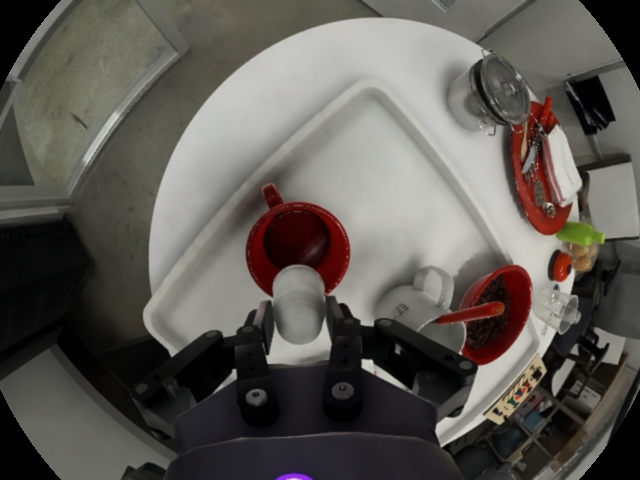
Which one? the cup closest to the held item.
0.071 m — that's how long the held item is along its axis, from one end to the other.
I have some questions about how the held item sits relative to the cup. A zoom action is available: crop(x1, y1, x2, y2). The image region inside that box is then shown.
crop(190, 140, 440, 390)
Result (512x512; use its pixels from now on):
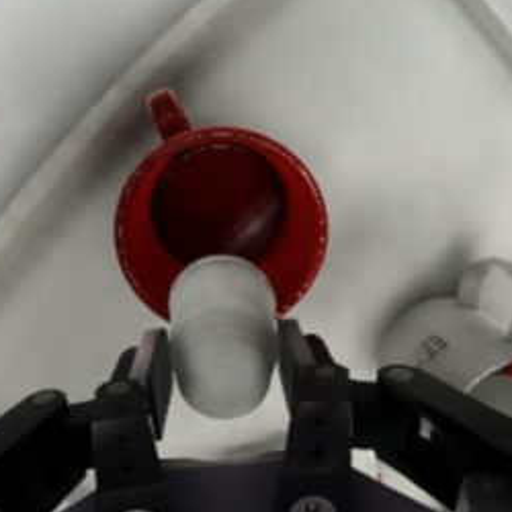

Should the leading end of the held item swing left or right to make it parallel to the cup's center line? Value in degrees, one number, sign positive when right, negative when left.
0

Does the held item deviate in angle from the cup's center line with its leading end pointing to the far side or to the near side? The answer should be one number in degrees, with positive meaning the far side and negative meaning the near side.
0

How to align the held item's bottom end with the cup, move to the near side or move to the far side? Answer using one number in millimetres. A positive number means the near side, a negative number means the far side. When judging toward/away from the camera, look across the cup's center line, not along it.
29.5

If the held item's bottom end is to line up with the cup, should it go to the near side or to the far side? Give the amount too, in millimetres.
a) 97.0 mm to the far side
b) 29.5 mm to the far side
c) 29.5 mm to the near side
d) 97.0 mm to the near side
c

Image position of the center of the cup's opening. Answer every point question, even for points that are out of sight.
(222, 237)

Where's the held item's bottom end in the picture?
(222, 305)

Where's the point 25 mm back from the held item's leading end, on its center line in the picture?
(222, 327)

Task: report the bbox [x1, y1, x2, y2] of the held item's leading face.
[169, 254, 274, 352]

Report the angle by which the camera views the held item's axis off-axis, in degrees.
20

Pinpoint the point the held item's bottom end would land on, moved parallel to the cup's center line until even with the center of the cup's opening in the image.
(222, 304)

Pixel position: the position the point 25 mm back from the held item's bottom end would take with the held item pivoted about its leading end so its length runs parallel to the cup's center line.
(223, 327)

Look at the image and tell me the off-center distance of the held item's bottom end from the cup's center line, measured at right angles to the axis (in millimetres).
29.6
